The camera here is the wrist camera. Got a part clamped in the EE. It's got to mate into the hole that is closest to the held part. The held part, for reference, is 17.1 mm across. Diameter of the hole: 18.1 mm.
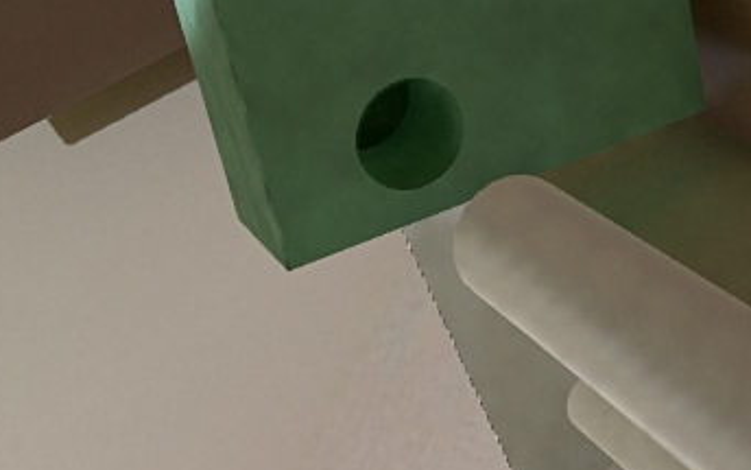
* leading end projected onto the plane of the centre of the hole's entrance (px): [378, 138]
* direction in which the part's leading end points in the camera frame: [-0.46, -0.29, 0.84]
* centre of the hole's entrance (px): [410, 134]
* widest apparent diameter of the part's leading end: 132 px
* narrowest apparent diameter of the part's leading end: 110 px
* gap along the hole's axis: 47.4 mm
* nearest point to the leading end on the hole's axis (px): [550, 231]
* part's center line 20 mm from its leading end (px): [587, 290]
